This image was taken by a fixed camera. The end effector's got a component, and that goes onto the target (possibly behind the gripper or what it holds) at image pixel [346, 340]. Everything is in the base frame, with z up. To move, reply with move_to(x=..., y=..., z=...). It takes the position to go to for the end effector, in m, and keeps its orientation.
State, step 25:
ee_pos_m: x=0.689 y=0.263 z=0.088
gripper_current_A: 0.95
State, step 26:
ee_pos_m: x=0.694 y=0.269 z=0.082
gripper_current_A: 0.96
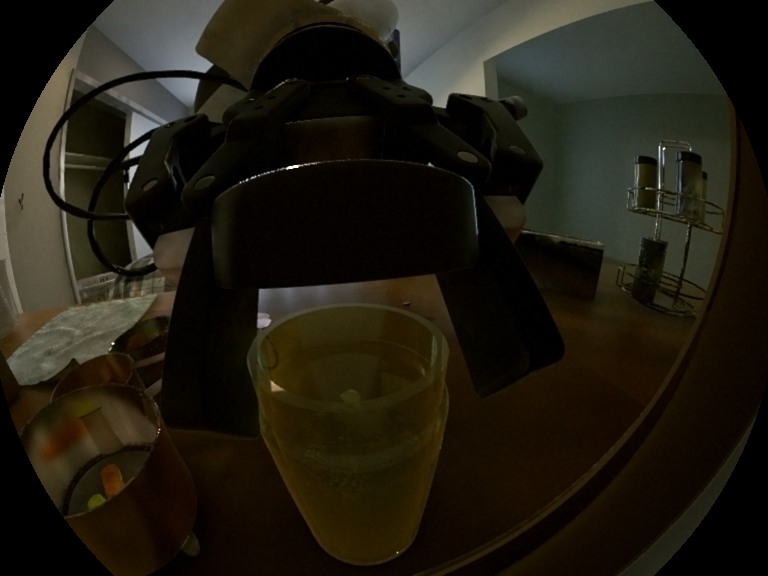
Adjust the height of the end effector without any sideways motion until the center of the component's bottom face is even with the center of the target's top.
move_to(x=0.694, y=0.269, z=0.068)

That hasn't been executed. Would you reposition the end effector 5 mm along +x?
move_to(x=0.699, y=0.269, z=0.082)
